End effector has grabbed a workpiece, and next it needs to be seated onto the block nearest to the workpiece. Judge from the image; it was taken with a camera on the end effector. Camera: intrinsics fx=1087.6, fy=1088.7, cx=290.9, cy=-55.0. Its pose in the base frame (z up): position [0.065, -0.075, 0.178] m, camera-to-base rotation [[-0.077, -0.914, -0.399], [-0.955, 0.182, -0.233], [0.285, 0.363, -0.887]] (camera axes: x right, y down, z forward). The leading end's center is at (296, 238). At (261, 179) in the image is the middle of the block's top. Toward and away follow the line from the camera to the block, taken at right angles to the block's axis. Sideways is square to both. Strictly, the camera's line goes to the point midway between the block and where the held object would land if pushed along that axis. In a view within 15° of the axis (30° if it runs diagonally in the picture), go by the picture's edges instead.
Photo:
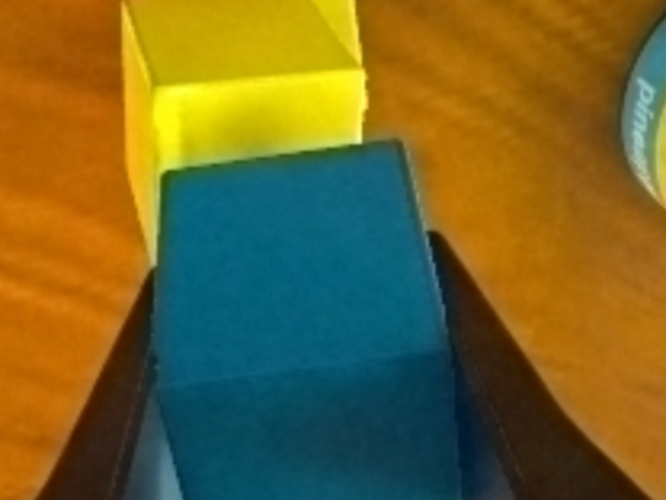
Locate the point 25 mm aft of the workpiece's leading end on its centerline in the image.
(313, 422)
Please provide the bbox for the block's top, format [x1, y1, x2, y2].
[151, 64, 369, 291]
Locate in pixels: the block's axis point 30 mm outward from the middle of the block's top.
(333, 330)
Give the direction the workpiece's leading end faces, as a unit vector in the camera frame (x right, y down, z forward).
[-0.07, -0.53, 0.84]
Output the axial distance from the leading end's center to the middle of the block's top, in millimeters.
13.8 mm
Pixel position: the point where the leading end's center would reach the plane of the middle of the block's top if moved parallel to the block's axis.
(266, 176)
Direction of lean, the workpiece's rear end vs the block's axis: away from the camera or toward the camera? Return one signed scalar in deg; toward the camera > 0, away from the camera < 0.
-5
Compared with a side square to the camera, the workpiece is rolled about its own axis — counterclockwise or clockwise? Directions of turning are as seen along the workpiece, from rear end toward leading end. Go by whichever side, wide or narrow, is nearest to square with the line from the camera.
counterclockwise
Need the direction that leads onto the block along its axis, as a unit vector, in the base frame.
[0.00, 0.00, -1.00]
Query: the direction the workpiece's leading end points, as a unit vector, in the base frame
[0.16, -0.23, -0.96]
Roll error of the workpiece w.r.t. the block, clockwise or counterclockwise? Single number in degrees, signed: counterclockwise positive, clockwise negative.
10
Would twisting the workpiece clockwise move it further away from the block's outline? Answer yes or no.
No
